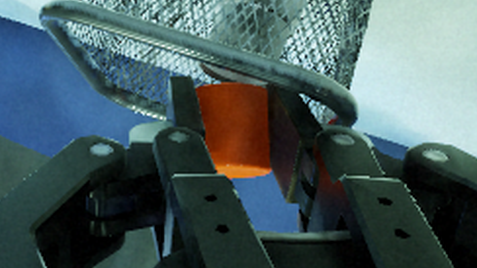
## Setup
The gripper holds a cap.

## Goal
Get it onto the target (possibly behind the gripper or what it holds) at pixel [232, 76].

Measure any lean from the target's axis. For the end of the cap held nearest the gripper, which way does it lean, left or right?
right

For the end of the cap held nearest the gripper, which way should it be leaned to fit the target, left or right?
left

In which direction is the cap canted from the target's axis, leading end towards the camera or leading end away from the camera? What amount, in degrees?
Away, 2.4°

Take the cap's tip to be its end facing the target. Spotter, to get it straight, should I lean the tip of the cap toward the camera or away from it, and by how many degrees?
Toward the camera, 2.4°

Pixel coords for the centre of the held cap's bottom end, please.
(224, 95)

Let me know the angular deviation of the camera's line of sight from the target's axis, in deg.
72.7°

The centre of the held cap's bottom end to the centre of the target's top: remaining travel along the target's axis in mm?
6.2 mm

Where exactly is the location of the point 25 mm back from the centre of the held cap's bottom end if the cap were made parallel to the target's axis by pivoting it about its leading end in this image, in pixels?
(196, 167)

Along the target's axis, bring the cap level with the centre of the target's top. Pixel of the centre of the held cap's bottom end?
(231, 78)
